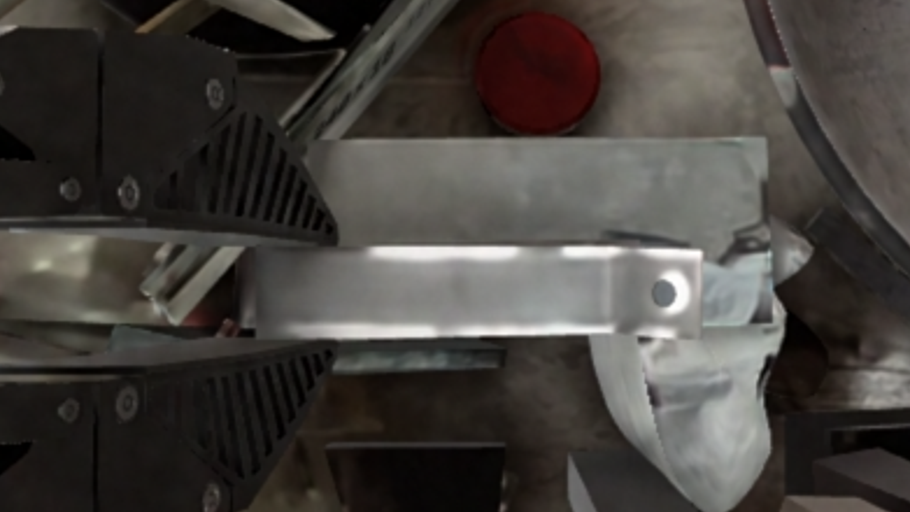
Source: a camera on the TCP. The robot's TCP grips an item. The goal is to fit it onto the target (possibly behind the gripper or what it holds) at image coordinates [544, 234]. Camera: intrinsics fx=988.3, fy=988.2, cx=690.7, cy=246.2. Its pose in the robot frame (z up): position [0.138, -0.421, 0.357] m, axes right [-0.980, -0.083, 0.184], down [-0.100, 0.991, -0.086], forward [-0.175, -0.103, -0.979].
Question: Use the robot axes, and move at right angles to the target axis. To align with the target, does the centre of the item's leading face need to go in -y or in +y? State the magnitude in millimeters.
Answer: -y, 14 mm
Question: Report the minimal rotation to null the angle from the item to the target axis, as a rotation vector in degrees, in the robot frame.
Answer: [6, 11, 0]
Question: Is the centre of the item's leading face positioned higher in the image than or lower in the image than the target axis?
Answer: lower
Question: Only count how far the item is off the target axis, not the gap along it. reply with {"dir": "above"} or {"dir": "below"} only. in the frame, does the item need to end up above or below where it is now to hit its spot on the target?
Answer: {"dir": "above"}
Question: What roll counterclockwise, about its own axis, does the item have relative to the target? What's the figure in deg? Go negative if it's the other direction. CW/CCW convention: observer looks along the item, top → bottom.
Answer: -1
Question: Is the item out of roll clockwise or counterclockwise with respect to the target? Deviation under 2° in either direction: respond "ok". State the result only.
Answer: ok
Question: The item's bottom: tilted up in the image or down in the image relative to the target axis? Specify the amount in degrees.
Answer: up, 7°
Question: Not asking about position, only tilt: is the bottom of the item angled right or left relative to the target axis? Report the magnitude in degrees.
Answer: left, 10°
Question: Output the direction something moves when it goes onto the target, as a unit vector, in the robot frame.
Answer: [0.00, 0.00, -1.00]
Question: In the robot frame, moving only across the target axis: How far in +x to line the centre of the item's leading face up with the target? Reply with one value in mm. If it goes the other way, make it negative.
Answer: -19
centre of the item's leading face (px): (465, 275)
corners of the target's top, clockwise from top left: (297, 138), (767, 135), (776, 324), (299, 344)
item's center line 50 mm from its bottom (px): (497, 290)
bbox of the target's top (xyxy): [297, 135, 776, 344]
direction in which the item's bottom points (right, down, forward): [-0.35, -0.04, 0.94]
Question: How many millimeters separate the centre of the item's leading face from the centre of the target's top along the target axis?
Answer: Hard to tell when looking along the axis: roughly 1 to 29 mm. A side view would help.
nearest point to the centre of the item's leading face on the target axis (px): (545, 230)
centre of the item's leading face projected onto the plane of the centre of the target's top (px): (466, 277)
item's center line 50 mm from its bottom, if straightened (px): (455, 261)
